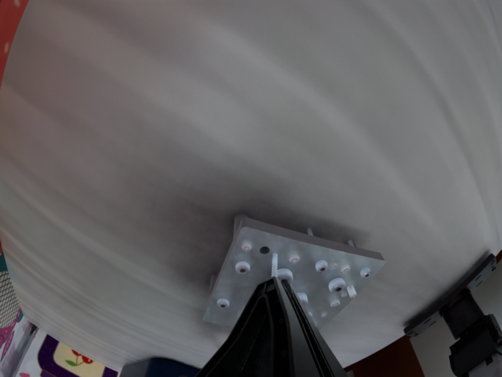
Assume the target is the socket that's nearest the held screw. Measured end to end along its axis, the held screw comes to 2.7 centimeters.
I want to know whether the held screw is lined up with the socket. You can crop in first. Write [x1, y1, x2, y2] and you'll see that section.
[230, 220, 330, 320]
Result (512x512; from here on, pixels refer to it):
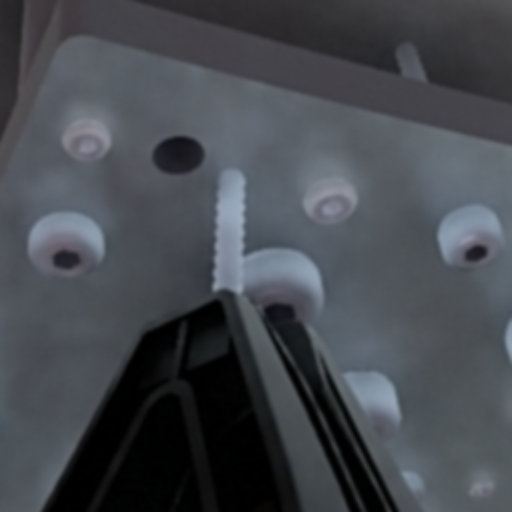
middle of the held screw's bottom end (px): (231, 176)
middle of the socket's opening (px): (178, 155)
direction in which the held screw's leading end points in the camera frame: [0.10, -0.55, 0.83]
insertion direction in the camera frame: [-0.02, -0.47, 0.88]
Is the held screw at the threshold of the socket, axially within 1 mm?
yes
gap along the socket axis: 0.4 mm
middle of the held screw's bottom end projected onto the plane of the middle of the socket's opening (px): (231, 173)
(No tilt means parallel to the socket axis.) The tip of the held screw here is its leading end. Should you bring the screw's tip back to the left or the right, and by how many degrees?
The left, 7°
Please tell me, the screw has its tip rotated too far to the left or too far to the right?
Too far to the right.
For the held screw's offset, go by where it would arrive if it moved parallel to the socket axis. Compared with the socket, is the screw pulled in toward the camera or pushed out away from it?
Pushed out
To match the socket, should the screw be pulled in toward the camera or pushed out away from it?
Pulled in
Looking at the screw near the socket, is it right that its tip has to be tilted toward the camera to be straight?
No
